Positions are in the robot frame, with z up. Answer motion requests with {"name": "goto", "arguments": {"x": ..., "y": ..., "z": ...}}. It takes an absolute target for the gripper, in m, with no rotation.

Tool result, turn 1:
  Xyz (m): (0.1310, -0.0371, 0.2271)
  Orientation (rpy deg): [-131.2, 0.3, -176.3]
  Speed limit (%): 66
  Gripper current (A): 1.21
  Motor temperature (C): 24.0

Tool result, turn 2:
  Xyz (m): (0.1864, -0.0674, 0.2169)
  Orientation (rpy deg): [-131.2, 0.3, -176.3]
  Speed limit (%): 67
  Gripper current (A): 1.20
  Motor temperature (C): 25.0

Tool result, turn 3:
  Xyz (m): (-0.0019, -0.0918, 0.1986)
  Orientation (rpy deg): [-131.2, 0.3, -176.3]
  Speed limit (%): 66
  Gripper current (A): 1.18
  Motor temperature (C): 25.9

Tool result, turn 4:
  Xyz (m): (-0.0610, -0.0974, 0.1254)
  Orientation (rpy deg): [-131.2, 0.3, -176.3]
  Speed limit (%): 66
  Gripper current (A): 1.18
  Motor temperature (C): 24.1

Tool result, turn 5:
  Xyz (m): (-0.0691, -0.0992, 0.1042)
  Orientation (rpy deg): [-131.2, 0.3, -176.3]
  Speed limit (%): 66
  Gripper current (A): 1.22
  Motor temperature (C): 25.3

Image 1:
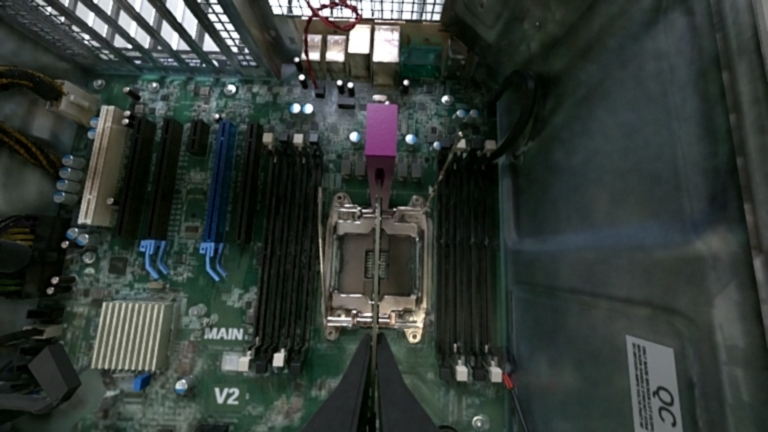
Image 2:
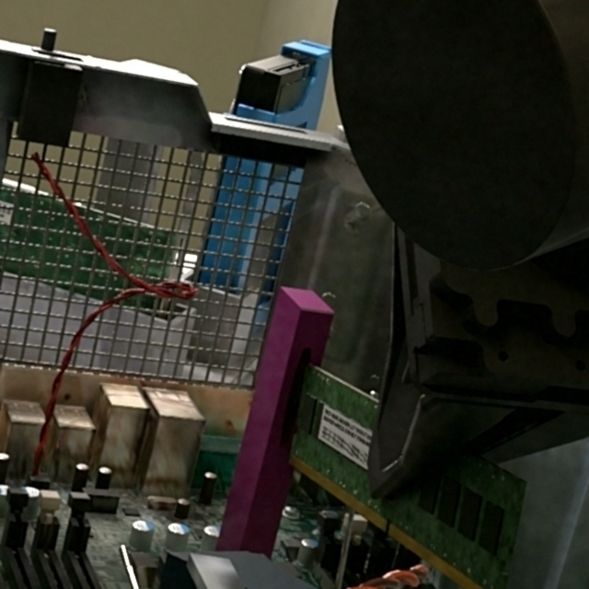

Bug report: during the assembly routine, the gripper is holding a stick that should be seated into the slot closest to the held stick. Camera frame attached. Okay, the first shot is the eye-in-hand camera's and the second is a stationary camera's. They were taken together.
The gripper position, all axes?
(-0.0691, -0.0992, 0.1042)
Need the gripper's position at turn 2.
(0.1864, -0.0674, 0.2169)
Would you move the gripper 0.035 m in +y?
{"name": "goto", "arguments": {"x": -0.0691, "y": -0.0642, "z": 0.1042}}
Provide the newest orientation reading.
[-131.2, 0.3, -176.3]
